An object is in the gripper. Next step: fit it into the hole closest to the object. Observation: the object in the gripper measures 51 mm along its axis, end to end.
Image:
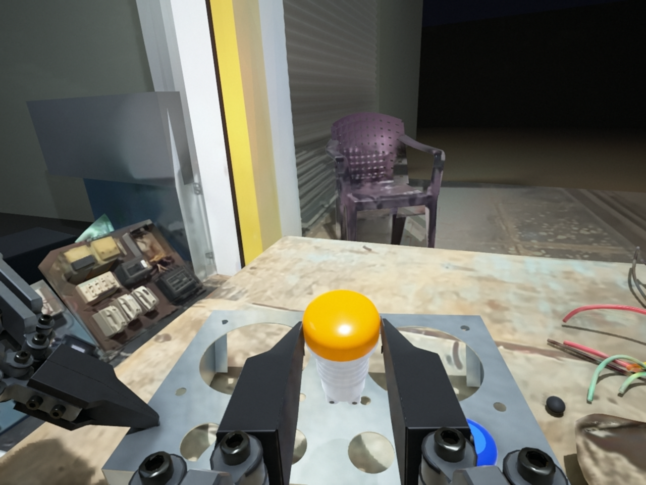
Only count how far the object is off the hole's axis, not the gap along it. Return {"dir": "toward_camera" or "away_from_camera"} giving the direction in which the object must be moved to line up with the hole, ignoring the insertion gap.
{"dir": "away_from_camera"}
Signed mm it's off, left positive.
12 mm
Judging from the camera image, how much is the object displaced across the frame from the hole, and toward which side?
12 mm toward the left
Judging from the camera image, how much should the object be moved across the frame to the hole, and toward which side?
12 mm toward the right
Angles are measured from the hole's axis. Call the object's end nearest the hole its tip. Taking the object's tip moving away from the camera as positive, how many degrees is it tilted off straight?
14°
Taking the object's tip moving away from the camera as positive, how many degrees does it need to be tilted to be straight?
-14°
